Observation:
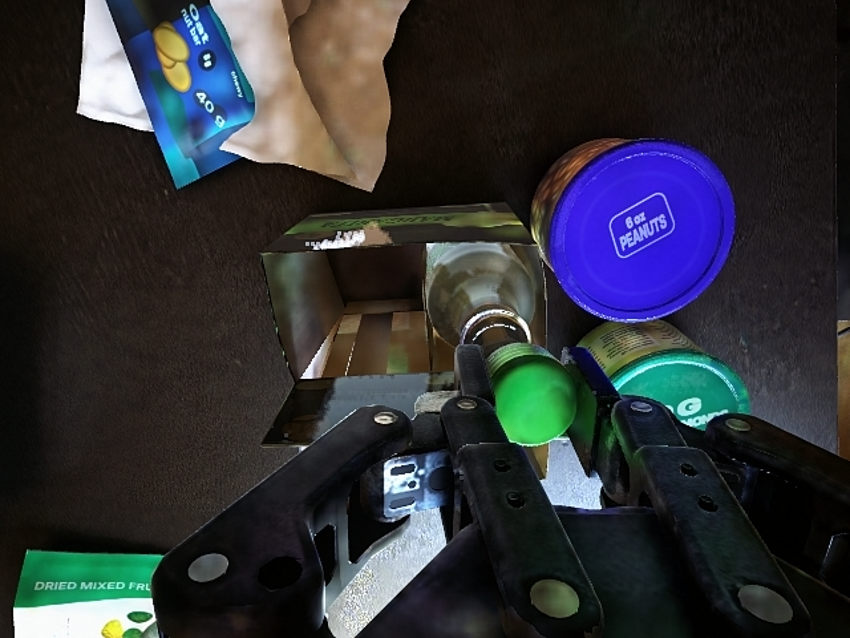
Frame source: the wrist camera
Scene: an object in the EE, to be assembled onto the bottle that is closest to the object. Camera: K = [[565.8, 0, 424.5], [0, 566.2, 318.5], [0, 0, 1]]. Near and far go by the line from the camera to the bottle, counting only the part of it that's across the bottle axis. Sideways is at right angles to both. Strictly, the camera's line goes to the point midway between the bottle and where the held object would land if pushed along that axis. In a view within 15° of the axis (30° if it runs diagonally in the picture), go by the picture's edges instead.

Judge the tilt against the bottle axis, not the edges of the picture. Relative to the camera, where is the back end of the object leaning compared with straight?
Toward the camera
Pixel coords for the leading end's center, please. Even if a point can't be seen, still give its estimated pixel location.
(520, 384)
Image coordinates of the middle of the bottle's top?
(503, 365)
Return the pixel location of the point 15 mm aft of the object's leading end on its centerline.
(529, 398)
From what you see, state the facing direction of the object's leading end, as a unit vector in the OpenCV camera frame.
[-0.01, -0.13, 0.99]
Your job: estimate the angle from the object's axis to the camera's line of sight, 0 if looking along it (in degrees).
17°
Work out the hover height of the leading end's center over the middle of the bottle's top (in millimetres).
16 mm
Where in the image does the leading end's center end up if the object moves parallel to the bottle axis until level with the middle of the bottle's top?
(511, 362)
